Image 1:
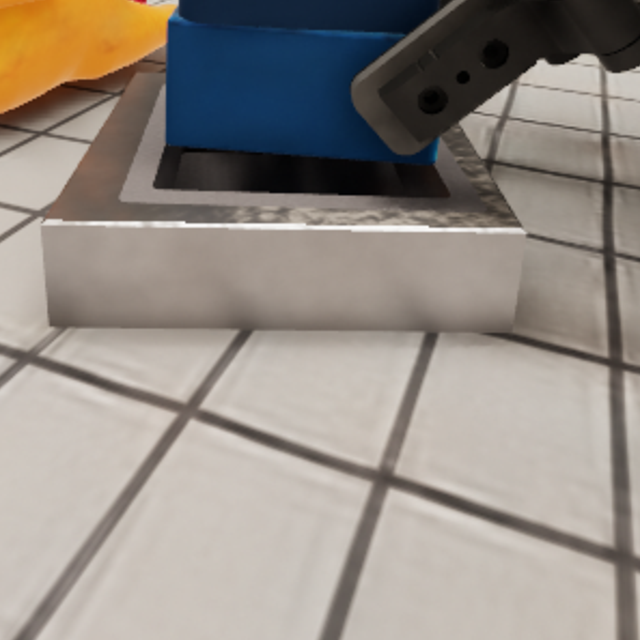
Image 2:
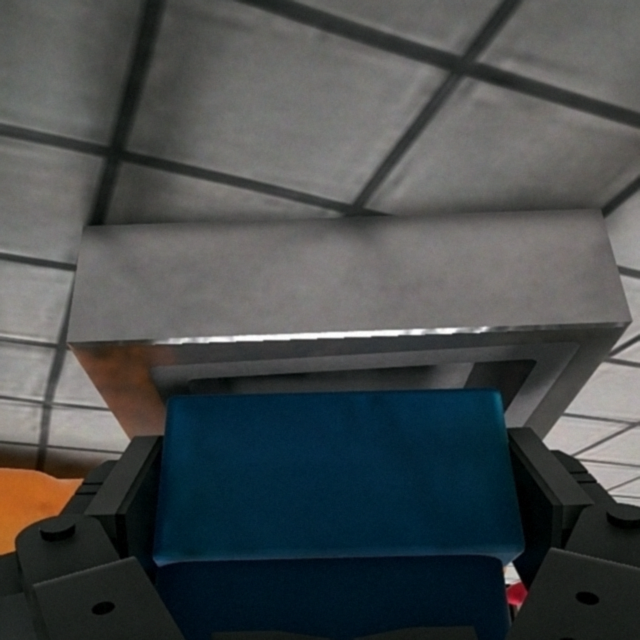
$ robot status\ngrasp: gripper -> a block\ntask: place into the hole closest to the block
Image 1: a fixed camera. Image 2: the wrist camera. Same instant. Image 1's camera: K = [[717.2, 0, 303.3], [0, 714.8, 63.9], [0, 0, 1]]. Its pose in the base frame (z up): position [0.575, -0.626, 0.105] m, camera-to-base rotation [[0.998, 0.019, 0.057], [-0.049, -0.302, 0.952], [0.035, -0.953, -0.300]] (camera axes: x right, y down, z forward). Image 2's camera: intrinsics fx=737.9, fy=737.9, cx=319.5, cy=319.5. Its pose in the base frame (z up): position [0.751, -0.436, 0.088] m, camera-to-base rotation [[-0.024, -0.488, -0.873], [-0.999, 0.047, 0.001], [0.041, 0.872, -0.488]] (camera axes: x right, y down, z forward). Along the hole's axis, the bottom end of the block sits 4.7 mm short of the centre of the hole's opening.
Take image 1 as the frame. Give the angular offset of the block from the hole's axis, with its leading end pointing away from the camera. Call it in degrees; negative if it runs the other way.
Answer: -1.3
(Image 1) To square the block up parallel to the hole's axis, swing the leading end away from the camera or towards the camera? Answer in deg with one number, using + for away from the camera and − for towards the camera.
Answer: +1.3
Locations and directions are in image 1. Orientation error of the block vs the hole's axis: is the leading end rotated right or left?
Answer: Left
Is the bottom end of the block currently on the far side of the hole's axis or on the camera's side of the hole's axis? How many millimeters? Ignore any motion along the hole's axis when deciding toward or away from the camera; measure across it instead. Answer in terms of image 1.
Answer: 6.7 mm to the far side
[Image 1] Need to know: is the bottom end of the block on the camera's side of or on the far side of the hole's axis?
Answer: Far side
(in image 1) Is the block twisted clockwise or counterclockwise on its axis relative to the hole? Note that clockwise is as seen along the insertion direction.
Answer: Clockwise
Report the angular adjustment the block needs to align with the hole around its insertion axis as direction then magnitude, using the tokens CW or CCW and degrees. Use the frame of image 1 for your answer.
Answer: CCW 2.0
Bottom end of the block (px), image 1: (297, 111)
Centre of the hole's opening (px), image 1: (295, 135)
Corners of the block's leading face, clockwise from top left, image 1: (195, 70), (402, 84), (436, 167), (154, 148)
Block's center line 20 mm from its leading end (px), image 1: (302, 43)
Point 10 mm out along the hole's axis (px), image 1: (296, 102)
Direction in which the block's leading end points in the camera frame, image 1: [-0.07, 0.96, 0.28]
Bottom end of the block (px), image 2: (327, 450)
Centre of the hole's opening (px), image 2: (354, 431)
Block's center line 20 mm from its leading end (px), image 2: (329, 536)
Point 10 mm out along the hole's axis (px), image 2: (357, 472)
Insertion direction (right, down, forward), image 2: [-0.04, -0.87, 0.49]
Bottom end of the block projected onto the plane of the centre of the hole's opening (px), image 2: (326, 431)
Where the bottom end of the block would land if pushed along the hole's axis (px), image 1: (297, 126)
